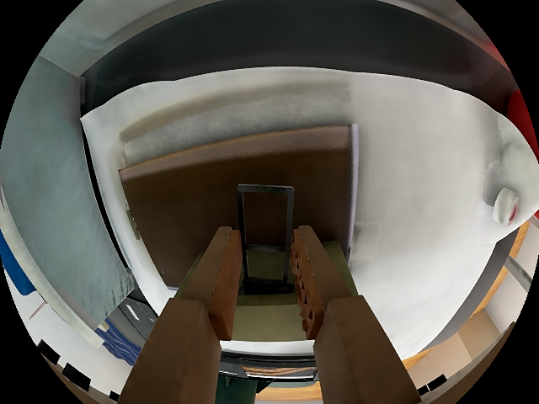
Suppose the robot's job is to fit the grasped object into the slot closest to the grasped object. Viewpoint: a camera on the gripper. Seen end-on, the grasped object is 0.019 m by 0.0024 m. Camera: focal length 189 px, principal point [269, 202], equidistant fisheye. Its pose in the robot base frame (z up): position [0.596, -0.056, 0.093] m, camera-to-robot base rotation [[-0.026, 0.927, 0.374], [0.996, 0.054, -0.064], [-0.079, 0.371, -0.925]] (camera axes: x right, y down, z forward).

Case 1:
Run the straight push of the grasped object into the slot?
Not yet. Swing the grasped object's tail end 9° to the left and 4° further from the camera, pivoting on its leading end. Turn it 4° anticlockwise, as seen from its tail end. Then slide it straight in.
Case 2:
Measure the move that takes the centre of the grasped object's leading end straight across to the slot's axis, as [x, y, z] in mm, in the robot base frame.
[0.0, -0.1, -0.1]
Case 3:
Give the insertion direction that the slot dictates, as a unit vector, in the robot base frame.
[0.98, 0.19, 0.00]
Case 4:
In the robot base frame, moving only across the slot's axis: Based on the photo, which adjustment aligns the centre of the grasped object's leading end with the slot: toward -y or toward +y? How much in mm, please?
0.1 mm -y
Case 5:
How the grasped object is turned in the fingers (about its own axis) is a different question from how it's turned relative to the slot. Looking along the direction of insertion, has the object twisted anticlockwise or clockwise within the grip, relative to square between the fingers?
clockwise
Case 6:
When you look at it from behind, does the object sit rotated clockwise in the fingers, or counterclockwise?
clockwise
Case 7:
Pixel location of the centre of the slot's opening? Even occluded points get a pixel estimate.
[266, 289]
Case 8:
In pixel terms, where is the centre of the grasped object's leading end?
[265, 286]
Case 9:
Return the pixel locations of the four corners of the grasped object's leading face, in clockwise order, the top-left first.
[243, 281], [288, 286], [288, 290], [242, 285]
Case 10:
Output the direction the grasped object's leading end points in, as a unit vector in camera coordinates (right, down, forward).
[0.00, 0.92, 0.39]
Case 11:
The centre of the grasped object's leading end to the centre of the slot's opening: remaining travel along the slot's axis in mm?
2.4 mm
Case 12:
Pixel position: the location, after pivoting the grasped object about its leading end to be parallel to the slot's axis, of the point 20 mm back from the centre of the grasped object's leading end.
[255, 247]
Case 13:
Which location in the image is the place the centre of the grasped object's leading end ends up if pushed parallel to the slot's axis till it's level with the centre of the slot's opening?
[266, 290]
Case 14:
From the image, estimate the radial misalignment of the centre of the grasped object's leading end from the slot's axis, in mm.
0.2
